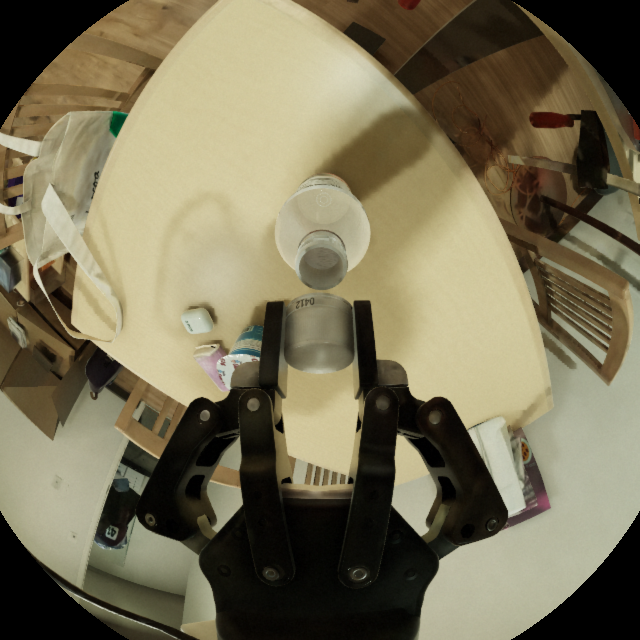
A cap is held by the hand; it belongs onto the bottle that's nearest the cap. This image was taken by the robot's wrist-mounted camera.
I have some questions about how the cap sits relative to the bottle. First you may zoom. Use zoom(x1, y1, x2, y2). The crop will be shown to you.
zoom(260, 200, 430, 370)
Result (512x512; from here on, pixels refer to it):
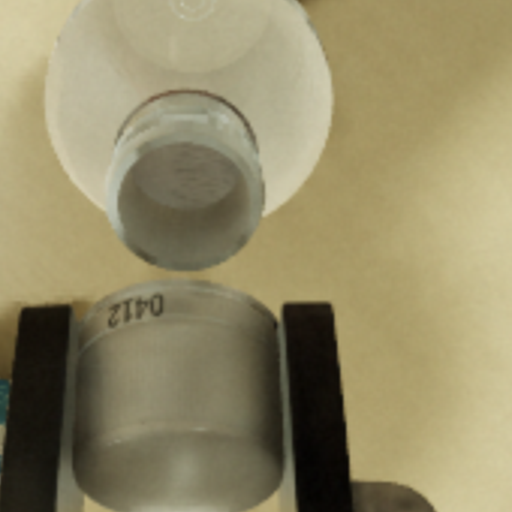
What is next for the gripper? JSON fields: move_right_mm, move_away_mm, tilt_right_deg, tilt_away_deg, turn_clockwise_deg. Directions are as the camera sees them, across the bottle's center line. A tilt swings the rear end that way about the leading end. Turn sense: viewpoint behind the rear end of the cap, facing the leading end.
{"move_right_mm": 0.0, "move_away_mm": -15.6, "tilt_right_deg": -1, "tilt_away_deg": -18, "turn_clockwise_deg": 0}
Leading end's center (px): [179, 346]
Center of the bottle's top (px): [184, 205]
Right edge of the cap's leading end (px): [283, 348]
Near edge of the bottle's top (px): [187, 131]
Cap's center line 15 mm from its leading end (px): [178, 431]
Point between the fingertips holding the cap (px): [179, 337]
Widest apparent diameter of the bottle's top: 154 px
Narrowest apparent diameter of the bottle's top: 138 px
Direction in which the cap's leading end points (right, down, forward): [0.00, -0.82, 0.57]
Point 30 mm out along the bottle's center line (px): [180, 303]
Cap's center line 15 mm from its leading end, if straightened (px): [176, 409]
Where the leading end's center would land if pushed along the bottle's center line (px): [181, 287]
